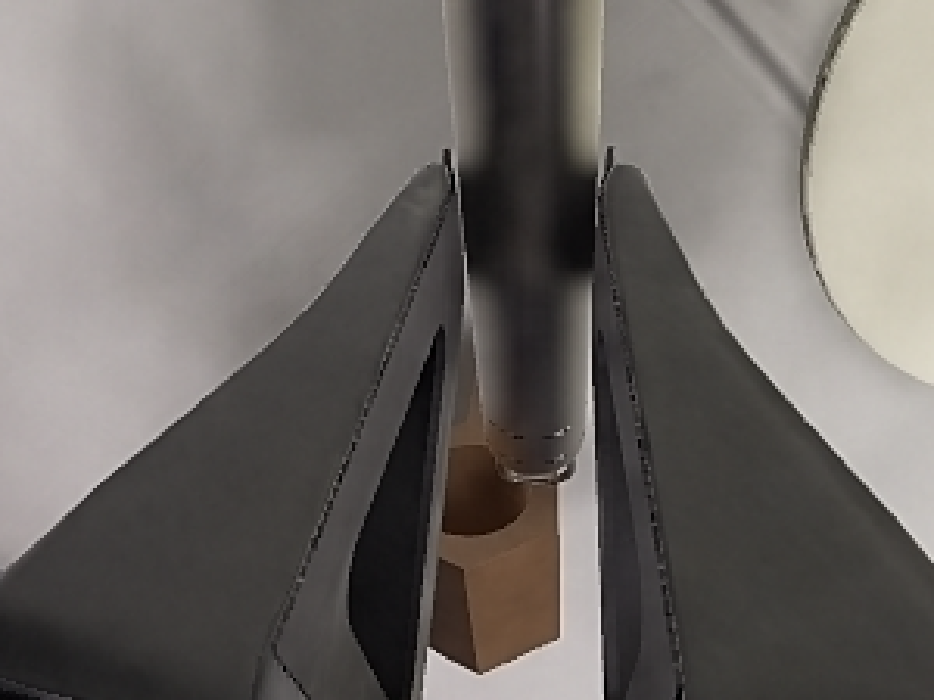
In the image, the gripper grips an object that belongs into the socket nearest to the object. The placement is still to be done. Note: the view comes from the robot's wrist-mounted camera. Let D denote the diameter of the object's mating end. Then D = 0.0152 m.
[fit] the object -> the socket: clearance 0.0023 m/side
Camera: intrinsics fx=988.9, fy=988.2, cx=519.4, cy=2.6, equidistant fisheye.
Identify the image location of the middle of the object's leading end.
(536,483)
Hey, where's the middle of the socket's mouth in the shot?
(470,489)
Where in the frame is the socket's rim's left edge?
(410,492)
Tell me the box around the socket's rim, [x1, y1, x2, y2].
[410, 444, 530, 536]
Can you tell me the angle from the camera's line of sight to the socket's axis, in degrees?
37.8
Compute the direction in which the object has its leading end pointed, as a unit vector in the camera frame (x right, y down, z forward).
[0.03, 0.82, 0.57]
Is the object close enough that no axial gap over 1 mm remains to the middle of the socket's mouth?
Yes
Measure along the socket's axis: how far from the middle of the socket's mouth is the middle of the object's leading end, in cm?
0.03 cm
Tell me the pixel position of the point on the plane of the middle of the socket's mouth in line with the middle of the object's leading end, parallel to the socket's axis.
(536,484)
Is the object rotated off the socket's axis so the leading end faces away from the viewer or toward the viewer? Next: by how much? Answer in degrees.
10.5 degrees away
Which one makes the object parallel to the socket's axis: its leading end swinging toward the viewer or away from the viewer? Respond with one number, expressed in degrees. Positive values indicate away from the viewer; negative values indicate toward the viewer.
-10.5
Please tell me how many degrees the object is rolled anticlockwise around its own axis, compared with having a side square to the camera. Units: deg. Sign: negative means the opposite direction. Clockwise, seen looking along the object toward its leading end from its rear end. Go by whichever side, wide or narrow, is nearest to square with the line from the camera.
-2.8
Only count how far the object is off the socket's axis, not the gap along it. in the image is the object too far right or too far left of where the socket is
too far right
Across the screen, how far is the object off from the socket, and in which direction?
10.8 mm to the right
